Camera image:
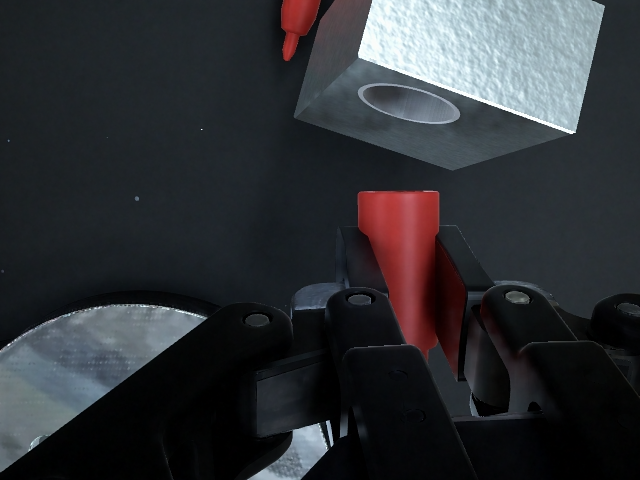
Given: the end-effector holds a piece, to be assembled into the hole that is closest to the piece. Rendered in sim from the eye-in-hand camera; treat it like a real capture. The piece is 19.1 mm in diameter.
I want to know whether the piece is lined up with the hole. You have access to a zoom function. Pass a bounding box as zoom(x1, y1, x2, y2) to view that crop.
zoom(230, 0, 590, 360)
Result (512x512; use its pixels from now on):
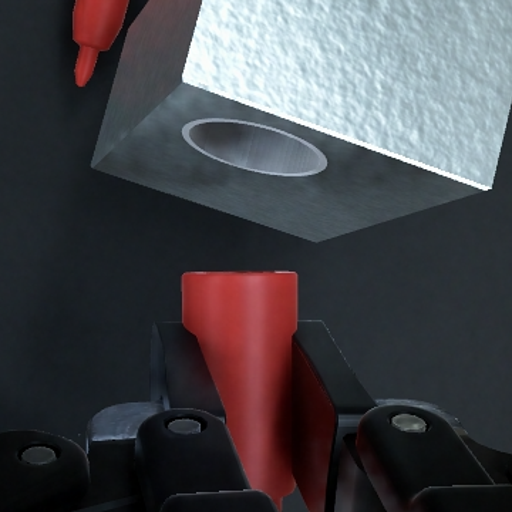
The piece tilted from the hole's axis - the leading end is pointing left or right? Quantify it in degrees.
Left, 15°
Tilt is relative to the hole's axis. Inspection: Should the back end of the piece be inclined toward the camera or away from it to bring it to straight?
The back end should be inclined 12° toward the camera.
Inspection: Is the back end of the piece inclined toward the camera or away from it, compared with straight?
The back end is inclined 12° away from the camera.
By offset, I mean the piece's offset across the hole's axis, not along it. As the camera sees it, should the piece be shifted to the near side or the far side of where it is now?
the far side
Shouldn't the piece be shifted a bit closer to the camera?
No
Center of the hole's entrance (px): (253, 148)
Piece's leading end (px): (239, 272)
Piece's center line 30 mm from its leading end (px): (239, 450)
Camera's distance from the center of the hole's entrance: 17.9 cm
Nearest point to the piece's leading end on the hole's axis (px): (221, 272)
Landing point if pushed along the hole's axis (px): (272, 144)
